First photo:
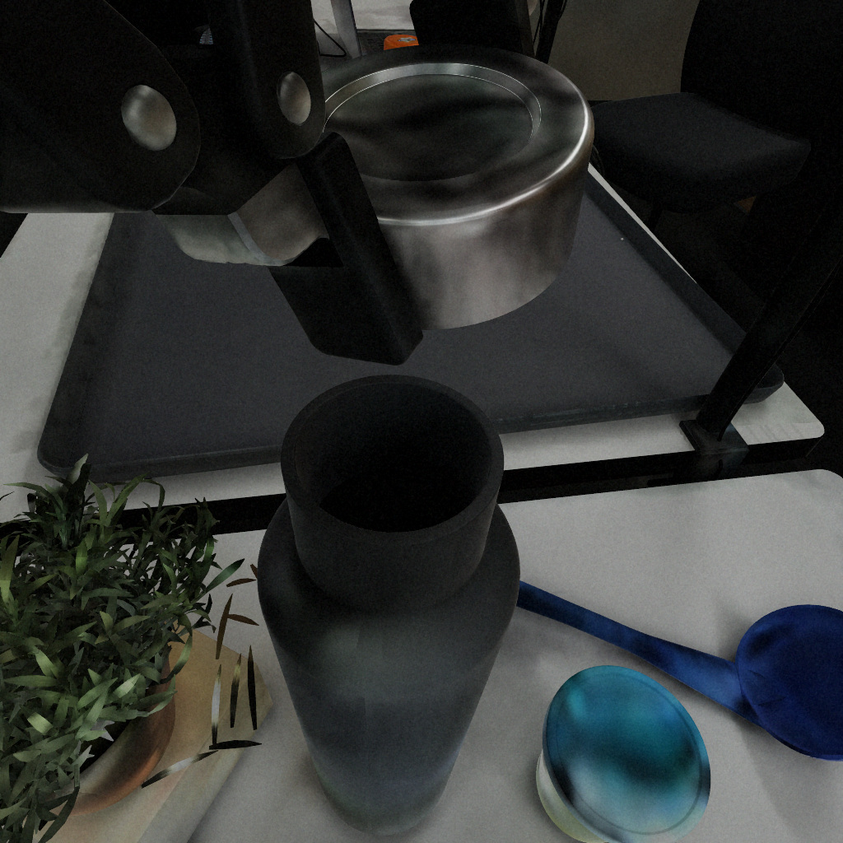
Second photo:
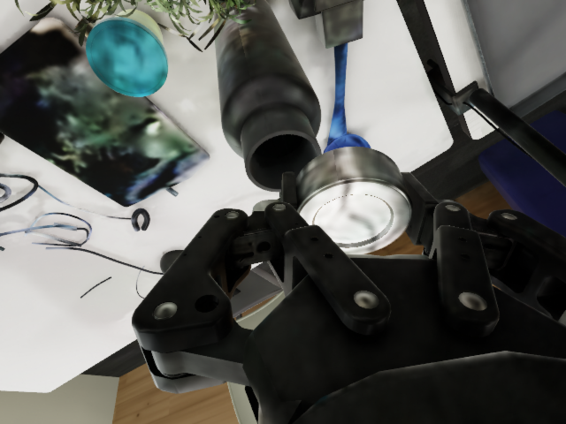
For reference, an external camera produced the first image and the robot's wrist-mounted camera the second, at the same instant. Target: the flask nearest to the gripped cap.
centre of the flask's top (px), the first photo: (393, 448)
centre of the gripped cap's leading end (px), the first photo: (432, 230)
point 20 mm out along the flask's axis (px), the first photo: (395, 379)
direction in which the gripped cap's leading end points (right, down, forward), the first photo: [0.06, 0.57, 0.82]
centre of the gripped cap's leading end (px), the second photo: (346, 190)
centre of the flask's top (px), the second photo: (284, 164)
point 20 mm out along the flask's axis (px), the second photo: (290, 185)
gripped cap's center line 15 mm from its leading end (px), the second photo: (350, 210)
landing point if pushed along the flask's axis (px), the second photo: (327, 149)
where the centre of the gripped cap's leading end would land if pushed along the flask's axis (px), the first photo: (422, 367)

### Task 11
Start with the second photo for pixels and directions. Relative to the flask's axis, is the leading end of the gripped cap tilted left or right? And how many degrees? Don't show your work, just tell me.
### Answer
right, 10°

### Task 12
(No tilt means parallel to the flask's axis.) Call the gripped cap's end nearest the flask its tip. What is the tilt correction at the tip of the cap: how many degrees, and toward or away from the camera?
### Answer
5° toward the camera

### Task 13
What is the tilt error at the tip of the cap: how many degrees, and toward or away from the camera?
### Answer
5° away from the camera

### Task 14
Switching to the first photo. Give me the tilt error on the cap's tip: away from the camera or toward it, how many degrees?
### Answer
Away from the camera, 9°
